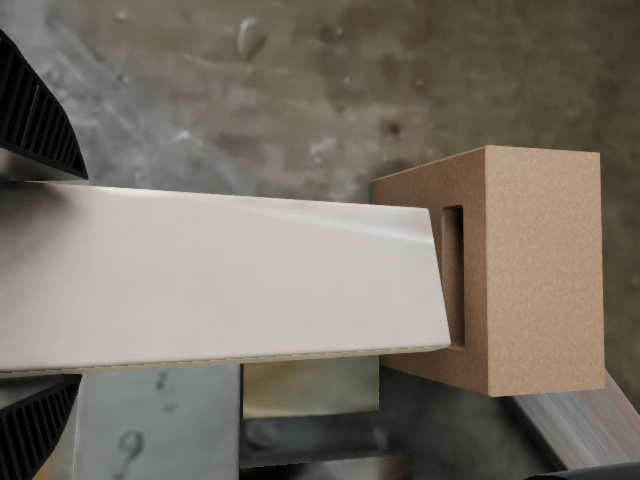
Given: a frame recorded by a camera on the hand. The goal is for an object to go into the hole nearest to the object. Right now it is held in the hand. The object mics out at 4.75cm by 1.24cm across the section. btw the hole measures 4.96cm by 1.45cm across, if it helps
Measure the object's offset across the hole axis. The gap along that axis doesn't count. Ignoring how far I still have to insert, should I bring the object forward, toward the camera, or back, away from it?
I should bring it back.

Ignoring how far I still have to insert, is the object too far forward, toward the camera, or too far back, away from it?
It's too far forward.

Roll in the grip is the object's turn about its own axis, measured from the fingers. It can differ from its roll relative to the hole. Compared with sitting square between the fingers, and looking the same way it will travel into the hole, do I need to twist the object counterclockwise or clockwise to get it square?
clockwise

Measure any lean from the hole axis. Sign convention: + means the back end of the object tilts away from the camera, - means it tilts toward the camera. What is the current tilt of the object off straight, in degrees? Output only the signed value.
-11

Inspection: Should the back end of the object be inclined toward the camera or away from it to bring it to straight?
The back end should be inclined 11° away from the camera.

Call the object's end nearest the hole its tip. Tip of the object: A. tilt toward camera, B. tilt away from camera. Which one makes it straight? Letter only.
A

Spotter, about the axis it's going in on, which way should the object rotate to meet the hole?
Clockwise

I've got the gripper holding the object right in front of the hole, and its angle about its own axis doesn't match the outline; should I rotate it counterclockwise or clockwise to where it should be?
Rotate it 14° clockwise.
